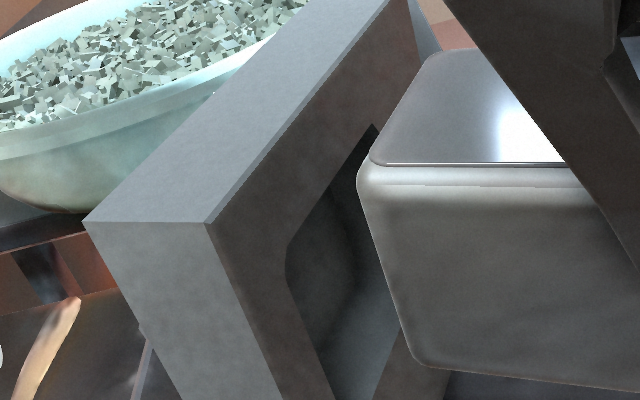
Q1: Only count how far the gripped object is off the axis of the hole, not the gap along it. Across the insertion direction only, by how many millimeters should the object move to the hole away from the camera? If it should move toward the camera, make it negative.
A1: +4 mm
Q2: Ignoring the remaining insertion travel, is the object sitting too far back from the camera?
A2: No.
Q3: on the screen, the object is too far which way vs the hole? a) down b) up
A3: b
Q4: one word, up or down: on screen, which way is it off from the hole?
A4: up
